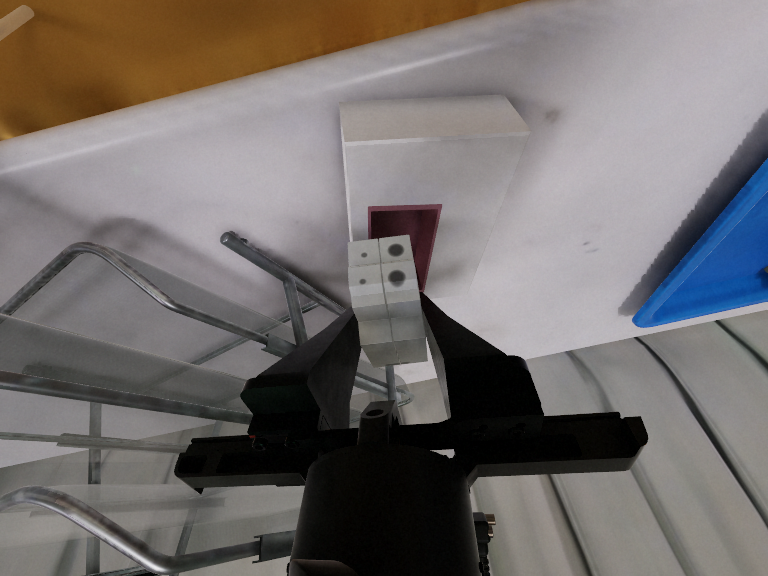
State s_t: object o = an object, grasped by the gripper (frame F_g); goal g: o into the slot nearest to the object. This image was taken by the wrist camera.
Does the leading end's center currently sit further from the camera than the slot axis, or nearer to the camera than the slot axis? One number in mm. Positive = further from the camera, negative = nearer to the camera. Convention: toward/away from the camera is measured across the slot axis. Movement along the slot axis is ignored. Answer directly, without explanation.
-4
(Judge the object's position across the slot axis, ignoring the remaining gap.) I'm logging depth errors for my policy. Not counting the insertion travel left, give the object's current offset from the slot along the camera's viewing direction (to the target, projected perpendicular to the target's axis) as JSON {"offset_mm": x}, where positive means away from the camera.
{"offset_mm": -4}
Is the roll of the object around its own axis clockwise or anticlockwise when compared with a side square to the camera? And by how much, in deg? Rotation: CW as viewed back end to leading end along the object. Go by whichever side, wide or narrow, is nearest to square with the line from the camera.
Anticlockwise, 3.9°
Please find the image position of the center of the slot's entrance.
(400, 256)
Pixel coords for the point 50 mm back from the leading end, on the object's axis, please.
(396, 350)
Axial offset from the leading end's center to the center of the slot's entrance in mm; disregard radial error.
13 mm
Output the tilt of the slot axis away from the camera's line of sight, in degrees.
50.0°
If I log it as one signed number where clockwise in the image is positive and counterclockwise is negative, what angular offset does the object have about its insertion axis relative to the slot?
-10.1°
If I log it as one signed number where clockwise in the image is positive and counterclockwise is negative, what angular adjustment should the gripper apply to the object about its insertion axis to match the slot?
10.1°
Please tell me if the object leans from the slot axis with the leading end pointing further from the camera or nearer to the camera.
Nearer
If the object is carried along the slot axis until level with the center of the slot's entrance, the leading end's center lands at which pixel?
(383, 256)
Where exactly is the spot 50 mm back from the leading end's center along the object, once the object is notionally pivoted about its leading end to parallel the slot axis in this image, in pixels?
(401, 347)
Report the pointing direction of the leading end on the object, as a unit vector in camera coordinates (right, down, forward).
[-0.10, -0.85, 0.52]
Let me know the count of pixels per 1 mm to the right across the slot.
1.6
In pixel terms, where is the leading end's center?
(386, 272)
